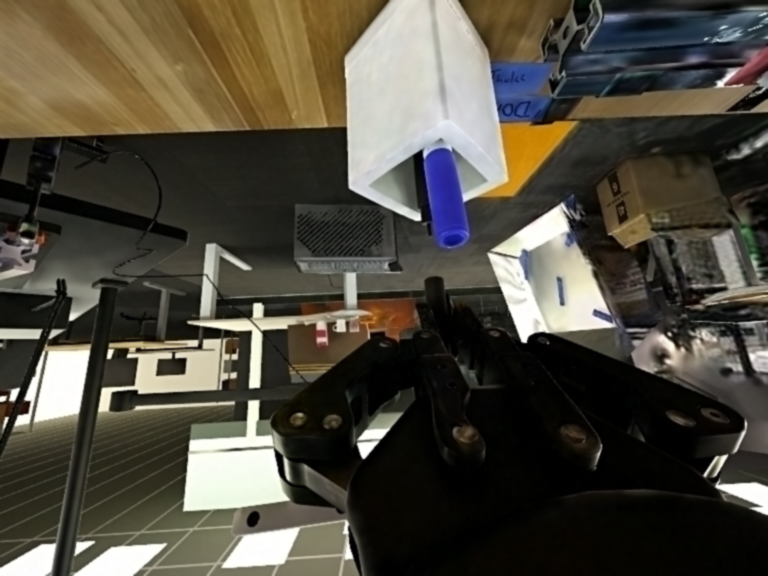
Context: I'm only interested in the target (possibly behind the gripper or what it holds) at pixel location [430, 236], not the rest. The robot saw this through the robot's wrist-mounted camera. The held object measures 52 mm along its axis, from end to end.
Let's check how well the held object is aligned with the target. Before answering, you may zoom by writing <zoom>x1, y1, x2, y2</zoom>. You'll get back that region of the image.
<zoom>370, 200, 510, 340</zoom>
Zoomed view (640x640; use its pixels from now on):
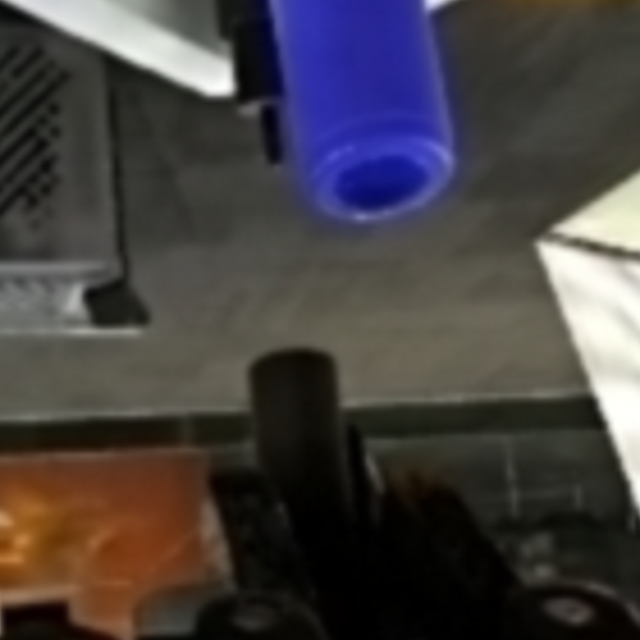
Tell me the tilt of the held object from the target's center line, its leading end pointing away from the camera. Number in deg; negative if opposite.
10
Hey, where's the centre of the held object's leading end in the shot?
(291, 366)
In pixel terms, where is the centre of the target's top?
(274, 165)
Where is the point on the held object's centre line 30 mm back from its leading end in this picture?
(311, 574)
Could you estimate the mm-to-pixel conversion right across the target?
7.0
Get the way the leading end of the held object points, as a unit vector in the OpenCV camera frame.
[-0.02, -0.92, 0.39]
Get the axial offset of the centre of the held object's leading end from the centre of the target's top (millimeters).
30.1 mm
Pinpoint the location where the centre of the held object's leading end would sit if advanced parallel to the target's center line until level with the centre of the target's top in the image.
(273, 166)
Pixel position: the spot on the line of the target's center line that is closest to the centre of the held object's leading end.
(292, 365)
